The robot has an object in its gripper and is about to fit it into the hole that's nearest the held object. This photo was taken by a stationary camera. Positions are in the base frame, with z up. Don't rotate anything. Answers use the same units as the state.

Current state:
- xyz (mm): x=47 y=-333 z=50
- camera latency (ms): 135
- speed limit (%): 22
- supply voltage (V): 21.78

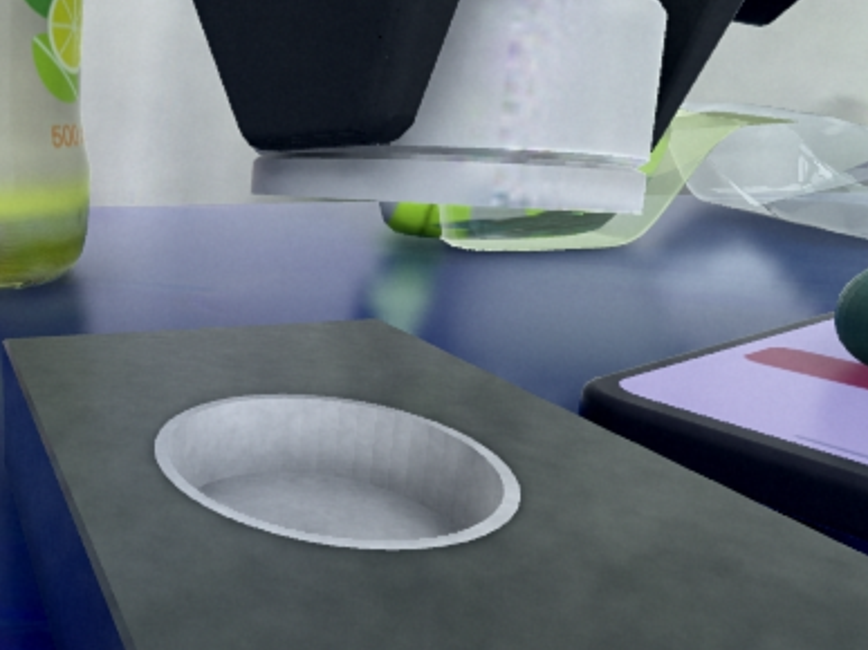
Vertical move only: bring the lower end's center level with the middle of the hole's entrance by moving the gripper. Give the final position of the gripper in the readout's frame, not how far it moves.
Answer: x=47 y=-333 z=24
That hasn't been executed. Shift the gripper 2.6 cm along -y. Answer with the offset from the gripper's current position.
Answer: x=0 y=-26 z=0
